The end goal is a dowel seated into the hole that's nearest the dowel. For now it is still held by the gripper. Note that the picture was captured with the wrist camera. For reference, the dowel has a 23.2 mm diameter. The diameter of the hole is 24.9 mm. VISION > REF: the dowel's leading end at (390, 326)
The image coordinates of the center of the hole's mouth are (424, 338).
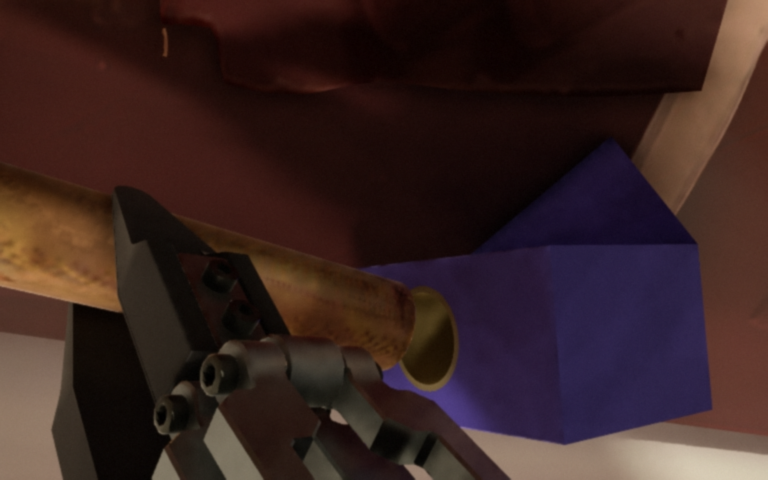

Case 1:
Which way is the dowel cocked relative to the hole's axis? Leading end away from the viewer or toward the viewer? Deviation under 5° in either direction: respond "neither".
neither
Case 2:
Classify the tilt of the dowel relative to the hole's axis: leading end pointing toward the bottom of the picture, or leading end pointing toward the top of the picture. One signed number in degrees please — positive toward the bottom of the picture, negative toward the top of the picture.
16
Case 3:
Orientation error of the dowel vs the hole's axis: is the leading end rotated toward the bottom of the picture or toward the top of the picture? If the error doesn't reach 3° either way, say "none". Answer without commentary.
Down
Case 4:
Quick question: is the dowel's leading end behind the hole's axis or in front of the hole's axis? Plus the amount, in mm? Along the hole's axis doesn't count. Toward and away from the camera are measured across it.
2.8 mm in front
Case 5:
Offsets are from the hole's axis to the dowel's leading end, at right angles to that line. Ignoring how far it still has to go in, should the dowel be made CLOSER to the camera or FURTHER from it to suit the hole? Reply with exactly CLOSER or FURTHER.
FURTHER
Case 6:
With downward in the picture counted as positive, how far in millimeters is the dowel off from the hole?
-4.0 mm
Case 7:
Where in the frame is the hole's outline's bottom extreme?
(428, 384)
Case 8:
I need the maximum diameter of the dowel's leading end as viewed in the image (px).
90
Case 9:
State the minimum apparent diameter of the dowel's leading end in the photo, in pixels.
49
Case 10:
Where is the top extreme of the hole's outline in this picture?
(419, 292)
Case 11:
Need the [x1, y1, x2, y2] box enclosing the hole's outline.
[396, 292, 454, 384]
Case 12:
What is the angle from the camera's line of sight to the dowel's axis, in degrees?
57
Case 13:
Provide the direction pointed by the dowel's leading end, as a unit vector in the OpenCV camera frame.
[0.81, 0.27, 0.51]
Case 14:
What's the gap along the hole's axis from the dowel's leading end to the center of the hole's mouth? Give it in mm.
12.7 mm
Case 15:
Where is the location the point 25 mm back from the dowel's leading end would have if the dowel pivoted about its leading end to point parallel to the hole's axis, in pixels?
(306, 333)
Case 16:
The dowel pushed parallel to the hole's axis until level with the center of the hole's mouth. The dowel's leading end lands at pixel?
(428, 323)
